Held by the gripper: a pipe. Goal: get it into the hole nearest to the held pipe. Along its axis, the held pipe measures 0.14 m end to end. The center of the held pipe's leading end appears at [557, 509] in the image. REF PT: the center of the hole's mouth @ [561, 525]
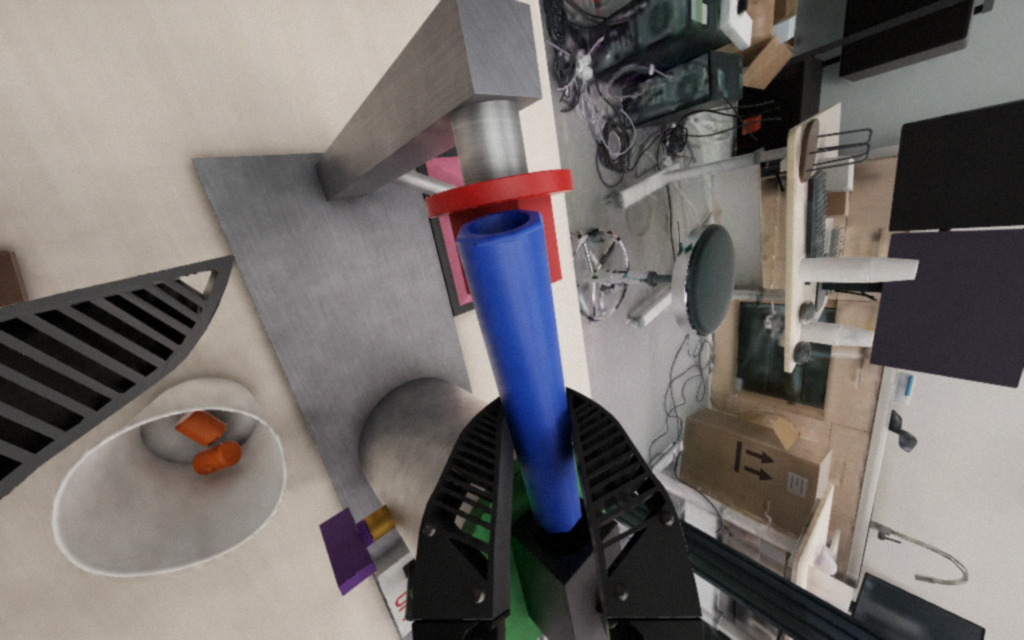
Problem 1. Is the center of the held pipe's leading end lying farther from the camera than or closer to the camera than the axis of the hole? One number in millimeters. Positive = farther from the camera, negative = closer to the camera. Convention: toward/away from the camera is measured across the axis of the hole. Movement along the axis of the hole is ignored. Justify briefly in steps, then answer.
Leading end at [557, 509], hole at [561, 525]
Gap along the axis ≈ 7.9 mm
Pushed straight in, it lands at [559, 521]
Its miss has a component of 4.5 px farther from the camera
Scale that way ≈ 1.87 px/mm
Offset = 4.5 / 1.87 = 2.4 mm
=> 2.4
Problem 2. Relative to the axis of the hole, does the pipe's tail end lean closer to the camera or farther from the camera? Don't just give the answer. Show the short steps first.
Leading end at [557, 509]
50 mm back along its center line: [544, 443]
If it were straight, that would be at [541, 421]
The difference has a component of 19.4 px closer to the camera
At about 1.53 px/mm, that's 19.4 / 1.53 = 12.7 mm
Its tail end leans asin(12.7 / 50) = 15° that way, so its leading end points farther from the camera
=> closer
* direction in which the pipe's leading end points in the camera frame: [0.18, 0.82, 0.54]
